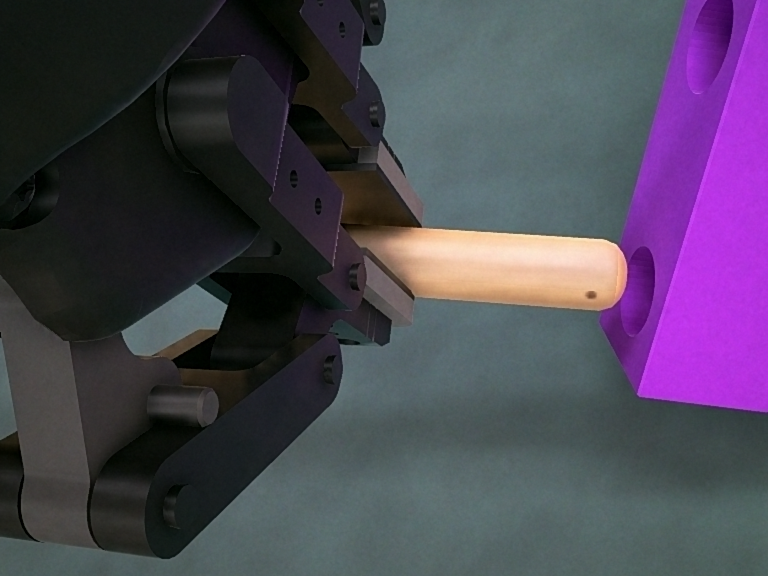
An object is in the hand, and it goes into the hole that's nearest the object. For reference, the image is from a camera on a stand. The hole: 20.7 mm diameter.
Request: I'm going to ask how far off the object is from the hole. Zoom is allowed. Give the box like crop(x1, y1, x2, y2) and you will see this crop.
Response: crop(370, 110, 750, 490)
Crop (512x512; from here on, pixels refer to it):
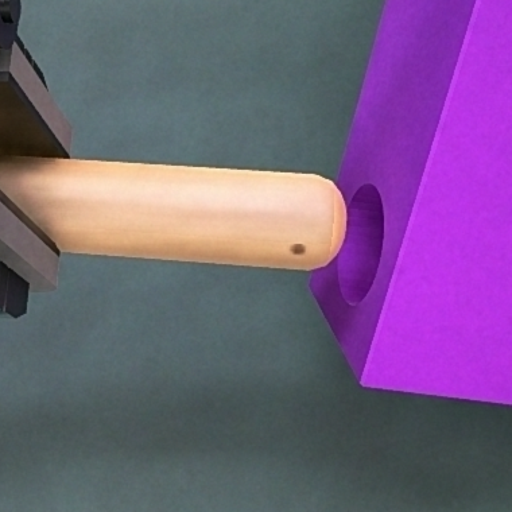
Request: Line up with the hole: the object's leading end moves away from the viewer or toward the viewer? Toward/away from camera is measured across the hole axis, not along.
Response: Away
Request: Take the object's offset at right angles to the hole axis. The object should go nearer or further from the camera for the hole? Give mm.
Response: Further, 8.4 mm.
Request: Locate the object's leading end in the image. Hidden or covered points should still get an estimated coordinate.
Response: x=344, y=224
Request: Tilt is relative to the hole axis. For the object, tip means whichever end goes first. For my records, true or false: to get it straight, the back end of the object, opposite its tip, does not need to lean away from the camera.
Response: True
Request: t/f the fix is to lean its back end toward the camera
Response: true
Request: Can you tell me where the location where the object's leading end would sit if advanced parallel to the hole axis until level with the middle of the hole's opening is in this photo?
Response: x=380, y=229
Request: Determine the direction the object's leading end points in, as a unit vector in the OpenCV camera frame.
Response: [0.99, 0.07, -0.14]
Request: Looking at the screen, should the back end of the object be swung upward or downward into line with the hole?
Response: upward
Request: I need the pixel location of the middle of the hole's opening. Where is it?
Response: x=359, y=244
